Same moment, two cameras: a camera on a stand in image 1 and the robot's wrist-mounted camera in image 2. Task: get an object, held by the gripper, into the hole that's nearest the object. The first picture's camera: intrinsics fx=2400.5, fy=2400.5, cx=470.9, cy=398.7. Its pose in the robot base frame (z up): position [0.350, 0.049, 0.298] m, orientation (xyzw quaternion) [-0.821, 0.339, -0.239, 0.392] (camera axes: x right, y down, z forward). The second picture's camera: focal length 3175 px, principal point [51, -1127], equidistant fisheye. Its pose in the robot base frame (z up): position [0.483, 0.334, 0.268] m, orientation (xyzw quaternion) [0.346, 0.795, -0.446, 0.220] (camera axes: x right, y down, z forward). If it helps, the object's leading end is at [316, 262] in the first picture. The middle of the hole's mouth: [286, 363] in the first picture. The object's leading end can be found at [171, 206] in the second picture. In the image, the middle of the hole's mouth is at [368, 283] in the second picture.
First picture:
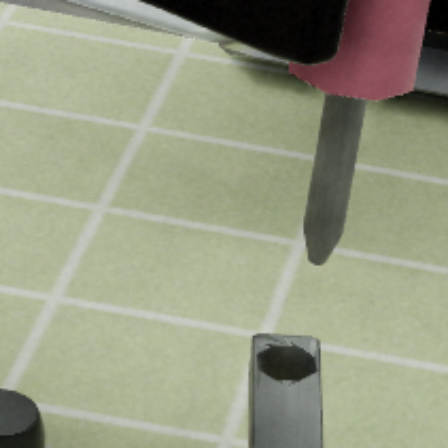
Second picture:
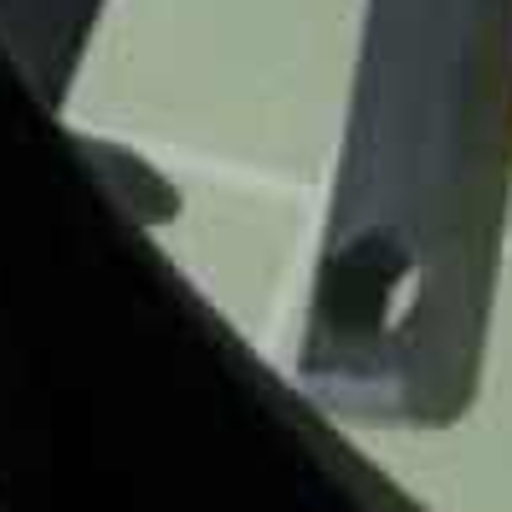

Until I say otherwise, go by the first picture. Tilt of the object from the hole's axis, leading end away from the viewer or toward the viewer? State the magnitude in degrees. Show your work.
Leading end at [316, 262]
30 mm back along its center line: [355, 42]
If it were straight, that would be at [339, 50]
The difference has a component of 11.3 px away from the viewer
At about 3.91 px/mm, that's 11.3 / 3.91 = 2.9 mm
Its back end leans asin(2.9 / 30) = 6° that way, so its leading end points toward the viewer
Answer: Toward, 6 degrees

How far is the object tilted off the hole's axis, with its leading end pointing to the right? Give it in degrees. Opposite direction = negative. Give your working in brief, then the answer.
Leading end at [316, 262]
30 mm back along its center line: [355, 42]
If it were straight, that would be at [339, 50]
The difference has a component of 15.4 px to the right
At about 8.41 px/mm, that's 15.4 / 8.41 = 1.8 mm
Its back end leans asin(1.8 / 30) = 3° that way, so its leading end points to the left
Answer: -3

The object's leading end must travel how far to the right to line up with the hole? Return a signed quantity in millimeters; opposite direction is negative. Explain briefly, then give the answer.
Leading end at [316, 262], hole at [286, 363]
Gap along the axis ≈ 15.8 mm
Pushed straight in, it lands at [305, 365]
Its miss has a component of 19.5 px to the right
Scale that way ≈ 7.74 px/mm
Offset = 19.5 / 7.74 = 2.5 mm
Answer: -2.5

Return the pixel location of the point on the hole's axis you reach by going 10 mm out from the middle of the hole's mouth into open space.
[293, 298]

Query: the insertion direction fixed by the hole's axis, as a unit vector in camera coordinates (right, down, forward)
[-0.13, 0.81, 0.58]

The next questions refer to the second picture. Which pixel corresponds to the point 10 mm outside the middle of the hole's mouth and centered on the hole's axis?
[266, 238]

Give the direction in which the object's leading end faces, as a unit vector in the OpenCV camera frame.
[0.72, 0.46, 0.51]

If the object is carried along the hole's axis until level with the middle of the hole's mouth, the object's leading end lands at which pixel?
[336, 279]
